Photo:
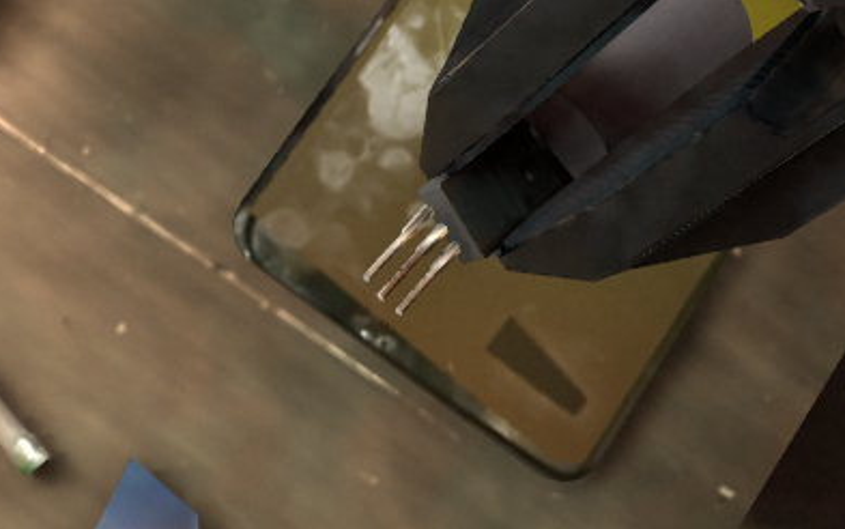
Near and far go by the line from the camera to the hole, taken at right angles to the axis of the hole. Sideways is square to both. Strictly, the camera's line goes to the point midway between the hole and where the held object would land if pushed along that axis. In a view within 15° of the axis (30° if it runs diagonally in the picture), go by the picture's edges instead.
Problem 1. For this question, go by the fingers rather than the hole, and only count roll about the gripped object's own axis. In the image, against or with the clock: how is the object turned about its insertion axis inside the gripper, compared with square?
with the clock

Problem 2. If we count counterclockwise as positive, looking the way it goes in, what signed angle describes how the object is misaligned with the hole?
-12.9°
